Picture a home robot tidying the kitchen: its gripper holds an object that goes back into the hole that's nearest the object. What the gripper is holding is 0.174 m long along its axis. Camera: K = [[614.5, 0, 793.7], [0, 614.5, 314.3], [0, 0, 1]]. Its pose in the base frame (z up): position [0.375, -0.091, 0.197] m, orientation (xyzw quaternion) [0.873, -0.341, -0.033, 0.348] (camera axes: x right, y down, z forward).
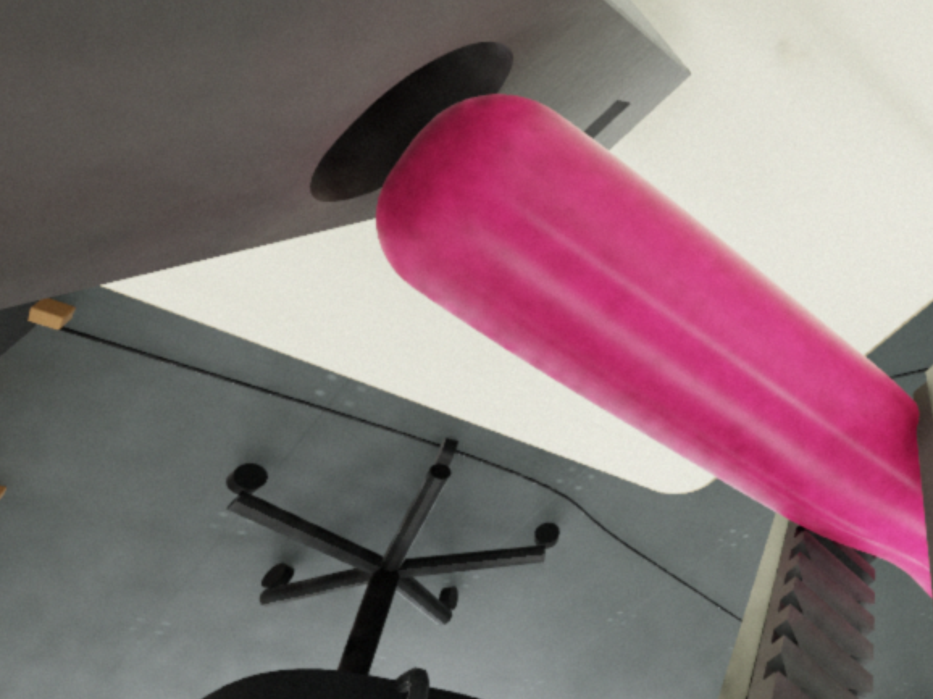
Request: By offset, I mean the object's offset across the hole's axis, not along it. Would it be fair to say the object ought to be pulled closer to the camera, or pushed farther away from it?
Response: pushed

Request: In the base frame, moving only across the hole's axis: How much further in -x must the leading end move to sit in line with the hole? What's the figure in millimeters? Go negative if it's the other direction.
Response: -0.1

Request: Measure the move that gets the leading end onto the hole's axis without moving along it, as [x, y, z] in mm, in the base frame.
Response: [0.1, -1.3, -3.4]

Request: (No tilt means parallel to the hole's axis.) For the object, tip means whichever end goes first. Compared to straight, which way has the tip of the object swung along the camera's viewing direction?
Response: Toward the camera

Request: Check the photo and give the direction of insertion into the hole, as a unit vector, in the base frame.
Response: [0.00, 0.93, -0.37]

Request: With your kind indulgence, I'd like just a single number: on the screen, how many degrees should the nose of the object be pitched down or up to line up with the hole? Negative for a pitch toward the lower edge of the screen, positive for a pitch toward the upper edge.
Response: +10.7°

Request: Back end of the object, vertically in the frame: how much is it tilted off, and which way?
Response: 10.7°, up

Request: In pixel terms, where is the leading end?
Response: (411,145)

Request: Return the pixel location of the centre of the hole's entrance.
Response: (420,124)

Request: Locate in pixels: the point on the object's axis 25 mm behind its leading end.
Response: (637,303)

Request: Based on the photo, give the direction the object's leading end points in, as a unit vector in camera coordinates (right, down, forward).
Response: [-0.73, -0.57, -0.37]

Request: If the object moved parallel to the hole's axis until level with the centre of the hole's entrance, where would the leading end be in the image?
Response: (395,128)

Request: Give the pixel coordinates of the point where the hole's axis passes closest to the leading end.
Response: (435,139)

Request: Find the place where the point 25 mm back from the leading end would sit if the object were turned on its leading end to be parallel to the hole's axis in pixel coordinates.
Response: (608,339)
